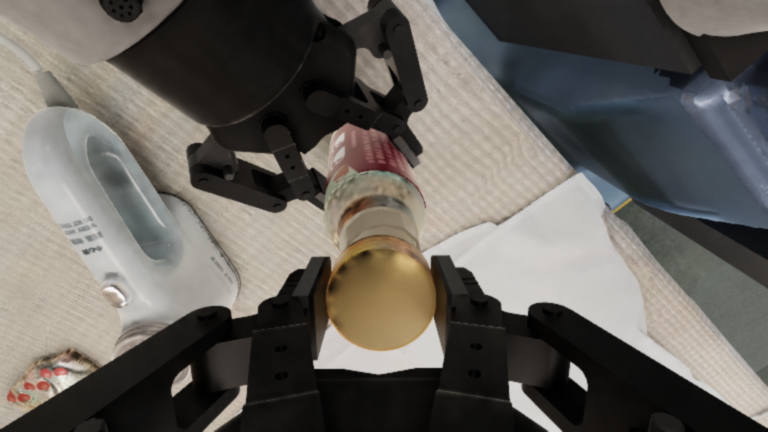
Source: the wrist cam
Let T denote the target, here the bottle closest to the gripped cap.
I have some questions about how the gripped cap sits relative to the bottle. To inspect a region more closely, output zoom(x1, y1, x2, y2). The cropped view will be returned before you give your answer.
zoom(290, 200, 460, 370)
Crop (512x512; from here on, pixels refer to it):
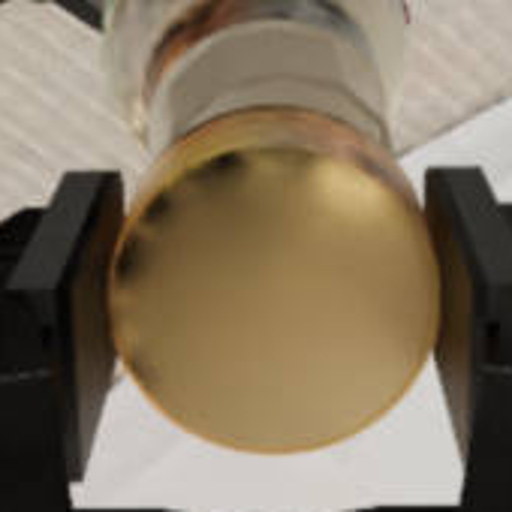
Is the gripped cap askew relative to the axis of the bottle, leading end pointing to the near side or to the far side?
Far side
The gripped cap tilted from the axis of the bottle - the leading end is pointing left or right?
Right
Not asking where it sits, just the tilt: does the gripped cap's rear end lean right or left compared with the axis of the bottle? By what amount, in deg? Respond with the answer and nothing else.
Left, 4 degrees
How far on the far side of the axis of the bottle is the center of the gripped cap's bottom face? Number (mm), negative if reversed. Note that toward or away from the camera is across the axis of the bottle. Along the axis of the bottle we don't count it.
+1.7
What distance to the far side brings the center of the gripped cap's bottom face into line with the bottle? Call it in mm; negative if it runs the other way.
-1.7
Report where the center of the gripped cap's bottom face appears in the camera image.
(275, 249)
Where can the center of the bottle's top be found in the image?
(278, 177)
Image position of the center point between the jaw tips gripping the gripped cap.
(273, 255)
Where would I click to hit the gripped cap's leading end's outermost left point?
(126, 271)
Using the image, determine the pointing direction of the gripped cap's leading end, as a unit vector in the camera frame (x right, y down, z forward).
[0.00, -0.22, 0.98]
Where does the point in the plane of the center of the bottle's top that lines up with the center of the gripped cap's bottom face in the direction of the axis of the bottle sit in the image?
(265, 189)
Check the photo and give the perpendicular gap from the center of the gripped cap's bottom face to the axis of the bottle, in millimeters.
2.7 mm
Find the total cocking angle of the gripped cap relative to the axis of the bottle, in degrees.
15 degrees
